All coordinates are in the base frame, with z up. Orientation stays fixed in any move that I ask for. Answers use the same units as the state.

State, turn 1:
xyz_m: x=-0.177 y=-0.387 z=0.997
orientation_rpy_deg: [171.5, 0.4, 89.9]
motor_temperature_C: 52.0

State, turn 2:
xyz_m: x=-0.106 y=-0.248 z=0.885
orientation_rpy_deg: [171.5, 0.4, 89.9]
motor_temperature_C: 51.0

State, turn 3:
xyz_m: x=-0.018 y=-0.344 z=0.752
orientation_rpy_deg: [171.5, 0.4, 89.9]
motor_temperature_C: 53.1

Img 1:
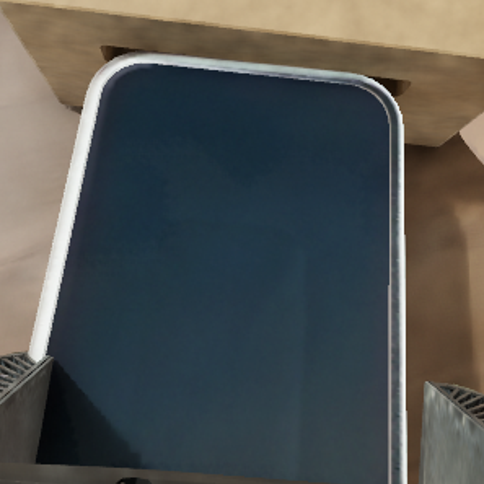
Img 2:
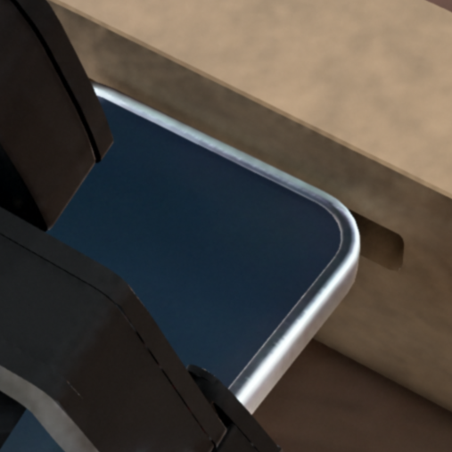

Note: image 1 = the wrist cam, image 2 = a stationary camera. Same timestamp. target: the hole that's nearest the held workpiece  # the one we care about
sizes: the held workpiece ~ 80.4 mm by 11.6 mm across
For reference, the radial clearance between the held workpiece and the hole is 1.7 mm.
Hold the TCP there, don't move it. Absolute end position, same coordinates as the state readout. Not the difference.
x=-0.018 y=-0.344 z=0.752
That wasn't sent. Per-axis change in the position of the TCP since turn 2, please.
x=0.088 y=-0.096 z=-0.133
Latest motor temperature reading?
53.1 C
